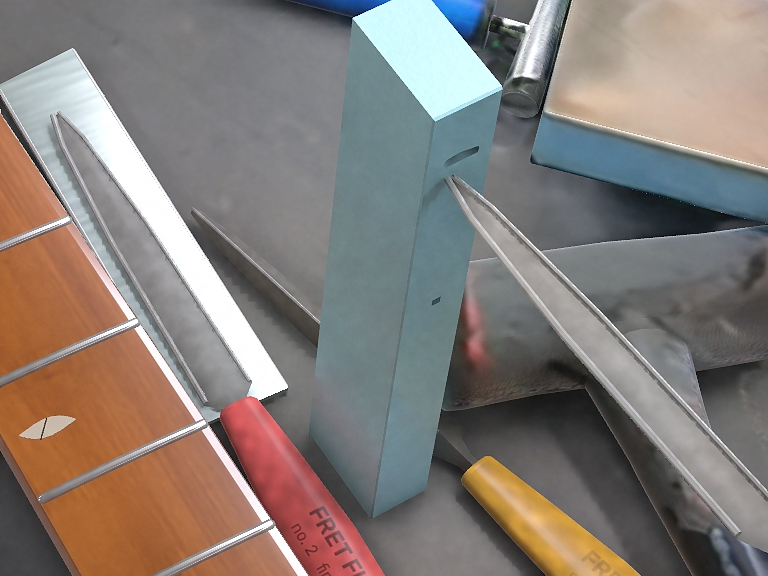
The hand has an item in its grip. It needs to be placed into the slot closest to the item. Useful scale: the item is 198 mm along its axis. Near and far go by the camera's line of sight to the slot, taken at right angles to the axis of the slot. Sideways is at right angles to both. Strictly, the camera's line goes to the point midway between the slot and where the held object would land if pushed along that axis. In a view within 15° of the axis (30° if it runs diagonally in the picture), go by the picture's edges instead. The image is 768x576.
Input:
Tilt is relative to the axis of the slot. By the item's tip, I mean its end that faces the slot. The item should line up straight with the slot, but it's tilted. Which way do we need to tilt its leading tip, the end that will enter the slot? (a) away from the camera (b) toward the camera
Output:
b
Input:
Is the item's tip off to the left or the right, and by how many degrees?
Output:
The left, 3°
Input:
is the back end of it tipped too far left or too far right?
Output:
right
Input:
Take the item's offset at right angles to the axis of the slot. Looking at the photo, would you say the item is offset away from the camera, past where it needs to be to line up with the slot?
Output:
Yes
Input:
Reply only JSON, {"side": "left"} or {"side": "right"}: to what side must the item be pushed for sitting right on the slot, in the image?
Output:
{"side": "right"}
